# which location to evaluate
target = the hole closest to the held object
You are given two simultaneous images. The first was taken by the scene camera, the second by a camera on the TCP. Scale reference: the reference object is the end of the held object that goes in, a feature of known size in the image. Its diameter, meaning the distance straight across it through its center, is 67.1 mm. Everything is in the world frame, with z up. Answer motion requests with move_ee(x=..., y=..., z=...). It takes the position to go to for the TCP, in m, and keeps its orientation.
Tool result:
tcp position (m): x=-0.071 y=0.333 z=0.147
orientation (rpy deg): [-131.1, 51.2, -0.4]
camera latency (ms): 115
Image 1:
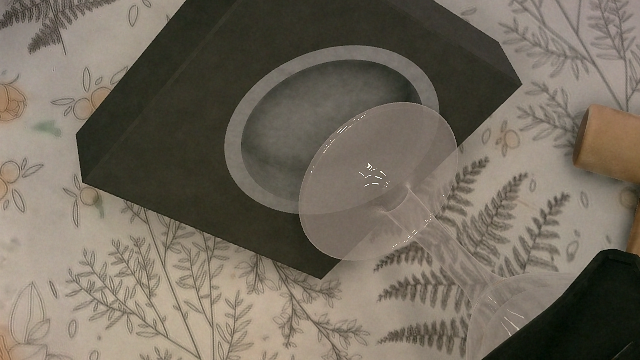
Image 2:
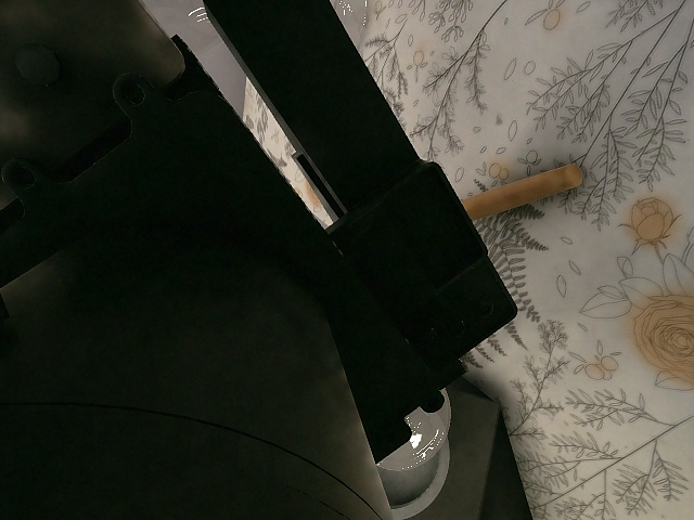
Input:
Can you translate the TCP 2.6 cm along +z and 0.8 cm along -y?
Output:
move_ee(x=-0.071, y=0.325, z=0.173)
